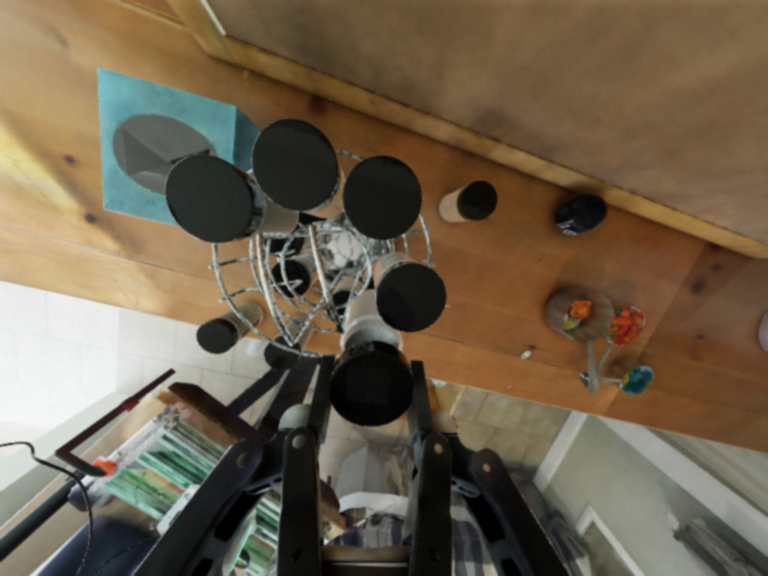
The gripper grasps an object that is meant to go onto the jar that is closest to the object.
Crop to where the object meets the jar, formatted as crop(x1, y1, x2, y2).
crop(300, 330, 420, 450)
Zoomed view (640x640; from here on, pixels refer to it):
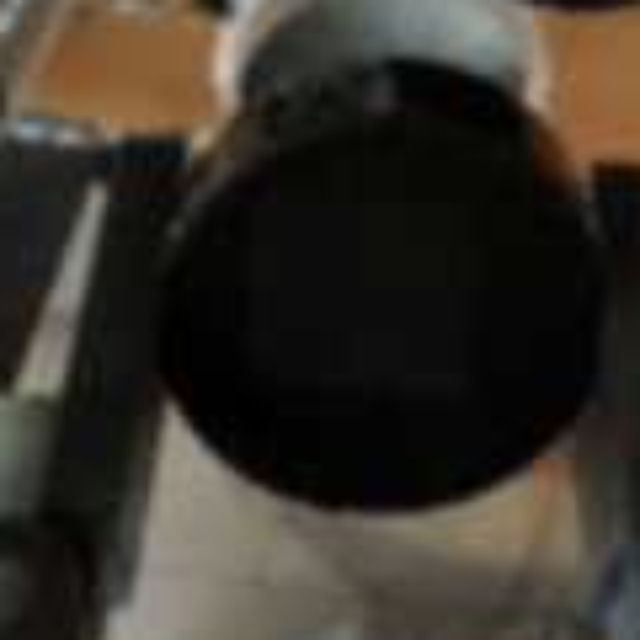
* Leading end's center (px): (384, 248)
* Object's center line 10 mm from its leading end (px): (384, 309)
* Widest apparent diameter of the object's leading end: 421 px
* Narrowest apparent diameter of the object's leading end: 372 px
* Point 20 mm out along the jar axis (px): (385, 228)
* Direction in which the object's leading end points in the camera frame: [-0.05, -0.22, 0.97]
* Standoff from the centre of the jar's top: 21 mm
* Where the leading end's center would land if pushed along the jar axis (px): (382, 143)

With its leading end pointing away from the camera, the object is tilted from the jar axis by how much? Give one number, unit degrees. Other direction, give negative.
1.3

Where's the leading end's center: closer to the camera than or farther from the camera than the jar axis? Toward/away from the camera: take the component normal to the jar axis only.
Farther

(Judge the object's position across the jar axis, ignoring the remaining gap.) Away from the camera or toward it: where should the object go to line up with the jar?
Toward it
